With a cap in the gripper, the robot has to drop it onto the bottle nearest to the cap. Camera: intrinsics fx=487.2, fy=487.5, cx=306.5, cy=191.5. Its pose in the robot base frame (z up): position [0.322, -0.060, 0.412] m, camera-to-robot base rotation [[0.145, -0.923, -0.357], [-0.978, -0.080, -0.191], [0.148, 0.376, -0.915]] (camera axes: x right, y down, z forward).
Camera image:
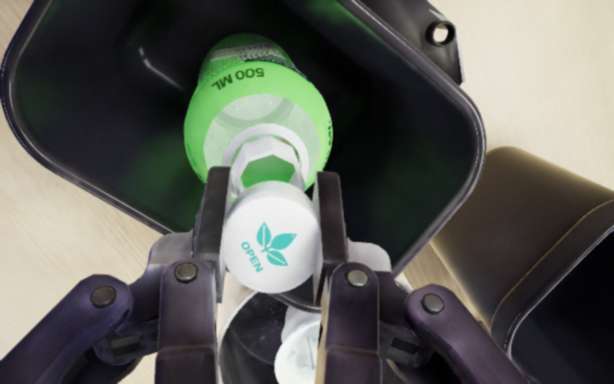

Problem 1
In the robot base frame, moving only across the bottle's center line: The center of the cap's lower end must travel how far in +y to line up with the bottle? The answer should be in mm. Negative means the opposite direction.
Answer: 1

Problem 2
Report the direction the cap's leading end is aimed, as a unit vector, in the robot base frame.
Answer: [-0.15, -0.10, -0.98]

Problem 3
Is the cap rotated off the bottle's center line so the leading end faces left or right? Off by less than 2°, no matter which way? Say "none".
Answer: right

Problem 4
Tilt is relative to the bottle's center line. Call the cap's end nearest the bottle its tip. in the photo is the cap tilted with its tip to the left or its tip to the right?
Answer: right

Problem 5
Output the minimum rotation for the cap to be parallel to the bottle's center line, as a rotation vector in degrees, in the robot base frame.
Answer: [6, -8, 0]

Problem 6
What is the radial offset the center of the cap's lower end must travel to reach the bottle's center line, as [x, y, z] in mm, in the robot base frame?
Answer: [10.5, 1.4, 0.0]

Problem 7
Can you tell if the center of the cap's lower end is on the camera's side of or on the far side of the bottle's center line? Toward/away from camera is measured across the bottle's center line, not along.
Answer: far side

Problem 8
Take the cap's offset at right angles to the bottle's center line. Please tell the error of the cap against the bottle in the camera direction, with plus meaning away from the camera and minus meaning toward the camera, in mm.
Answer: +10 mm

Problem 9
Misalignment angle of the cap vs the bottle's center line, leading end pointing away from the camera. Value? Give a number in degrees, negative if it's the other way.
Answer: 9.7

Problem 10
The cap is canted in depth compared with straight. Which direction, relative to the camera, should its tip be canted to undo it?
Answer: Toward the camera

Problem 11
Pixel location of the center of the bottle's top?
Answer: (269, 185)

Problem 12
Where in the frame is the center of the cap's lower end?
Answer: (272, 224)

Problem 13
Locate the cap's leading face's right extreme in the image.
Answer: (317, 216)

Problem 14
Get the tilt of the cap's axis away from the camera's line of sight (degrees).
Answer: 17.1°

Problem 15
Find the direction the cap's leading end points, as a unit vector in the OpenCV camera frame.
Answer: [-0.07, -0.23, 0.97]

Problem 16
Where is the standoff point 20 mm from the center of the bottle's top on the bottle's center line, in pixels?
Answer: (275, 209)

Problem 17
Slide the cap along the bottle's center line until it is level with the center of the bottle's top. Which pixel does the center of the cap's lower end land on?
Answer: (270, 214)

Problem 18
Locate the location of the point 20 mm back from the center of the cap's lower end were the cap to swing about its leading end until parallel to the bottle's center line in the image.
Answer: (278, 255)

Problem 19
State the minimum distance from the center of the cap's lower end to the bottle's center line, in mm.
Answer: 11 mm
